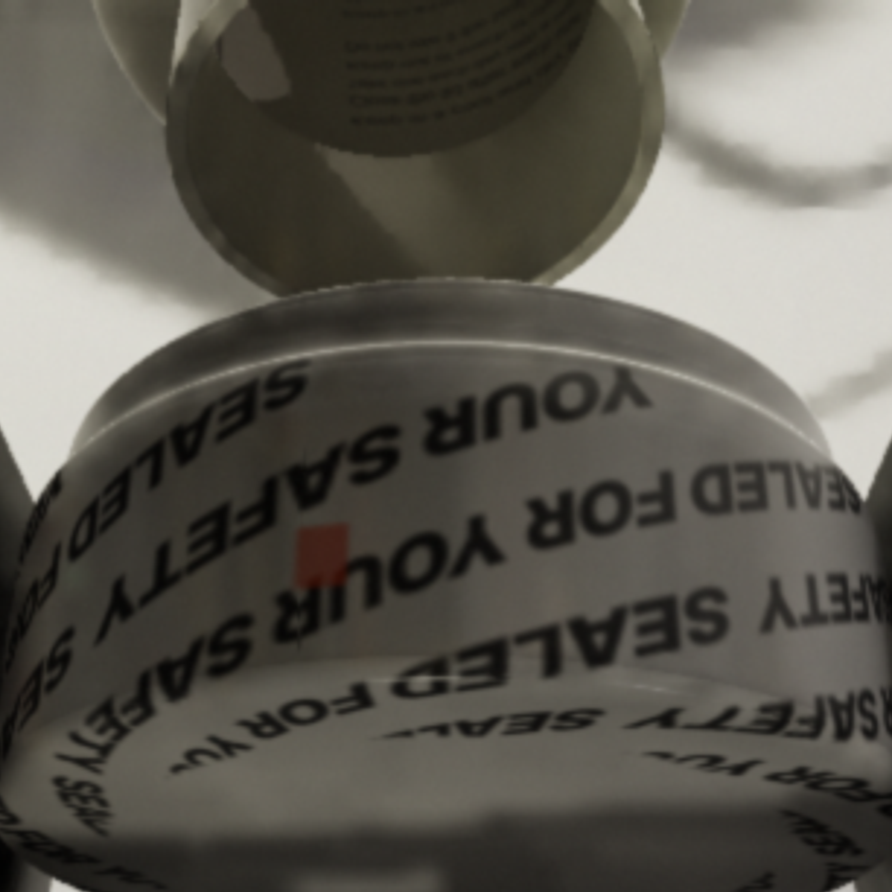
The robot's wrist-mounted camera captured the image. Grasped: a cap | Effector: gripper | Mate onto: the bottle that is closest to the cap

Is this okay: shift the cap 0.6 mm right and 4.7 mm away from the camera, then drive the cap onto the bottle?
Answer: Not yet. Tilt the cap's back end 6° right and 6° toward the camera, pivoting on its leading end. Then make that move, and slide it straight on.

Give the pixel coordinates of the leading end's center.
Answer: [448, 512]

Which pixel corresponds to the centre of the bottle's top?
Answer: [417, 151]

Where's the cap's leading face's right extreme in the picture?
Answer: [829, 501]

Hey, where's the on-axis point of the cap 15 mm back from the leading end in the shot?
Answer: [447, 804]

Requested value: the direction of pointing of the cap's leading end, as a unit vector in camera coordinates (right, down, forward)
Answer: [0.01, -0.89, 0.46]

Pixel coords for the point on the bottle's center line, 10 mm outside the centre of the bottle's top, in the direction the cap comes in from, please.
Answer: [430, 257]

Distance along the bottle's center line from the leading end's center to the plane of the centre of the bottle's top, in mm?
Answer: 32.9 mm

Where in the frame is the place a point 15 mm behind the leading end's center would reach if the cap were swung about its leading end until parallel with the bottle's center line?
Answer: [479, 788]

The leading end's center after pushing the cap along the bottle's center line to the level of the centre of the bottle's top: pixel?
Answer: [400, 93]
